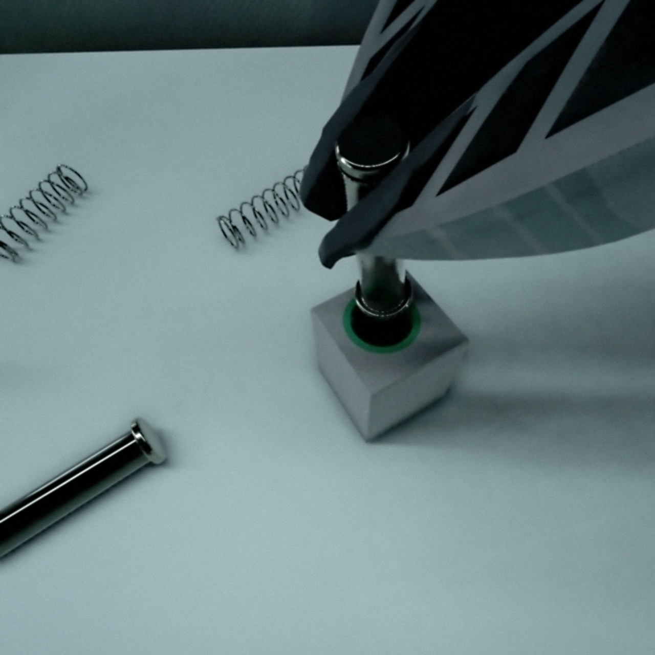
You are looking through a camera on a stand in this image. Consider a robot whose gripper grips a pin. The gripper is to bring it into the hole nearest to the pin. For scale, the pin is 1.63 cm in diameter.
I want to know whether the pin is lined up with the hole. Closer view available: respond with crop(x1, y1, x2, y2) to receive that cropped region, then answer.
crop(150, 60, 480, 390)
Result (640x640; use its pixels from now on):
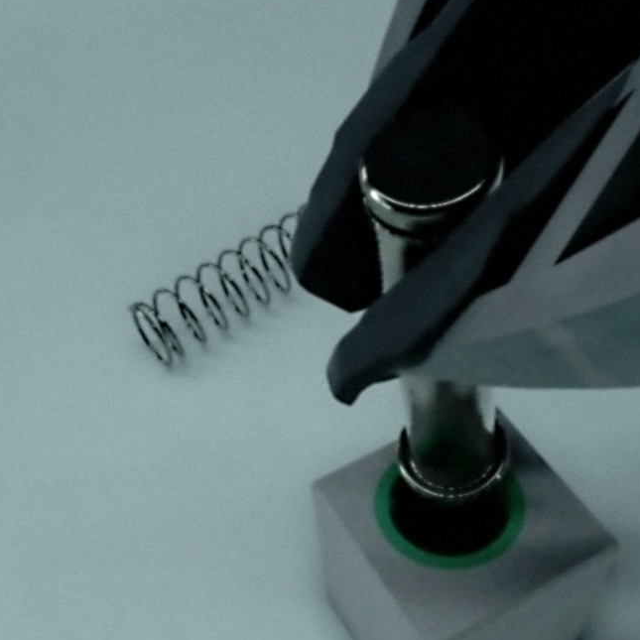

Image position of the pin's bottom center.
(452, 456)

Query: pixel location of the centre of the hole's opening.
(449, 503)

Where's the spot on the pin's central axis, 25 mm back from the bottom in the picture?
(445, 368)

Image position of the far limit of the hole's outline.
(454, 454)

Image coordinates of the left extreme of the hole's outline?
(388, 496)

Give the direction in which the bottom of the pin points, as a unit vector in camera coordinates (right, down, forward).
[0.15, 0.35, 0.92]

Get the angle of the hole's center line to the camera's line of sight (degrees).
33

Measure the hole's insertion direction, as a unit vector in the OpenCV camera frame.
[0.05, 0.53, 0.85]

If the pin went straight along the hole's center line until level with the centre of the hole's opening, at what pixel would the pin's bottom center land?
(451, 466)

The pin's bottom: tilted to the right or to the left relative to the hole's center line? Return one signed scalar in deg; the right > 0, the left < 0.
4

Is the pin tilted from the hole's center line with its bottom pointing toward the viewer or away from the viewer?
Away

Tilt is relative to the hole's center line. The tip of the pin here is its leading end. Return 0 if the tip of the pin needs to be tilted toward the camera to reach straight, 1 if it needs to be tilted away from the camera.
0

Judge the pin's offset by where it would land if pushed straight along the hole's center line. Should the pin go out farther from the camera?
No

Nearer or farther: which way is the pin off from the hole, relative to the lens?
Farther
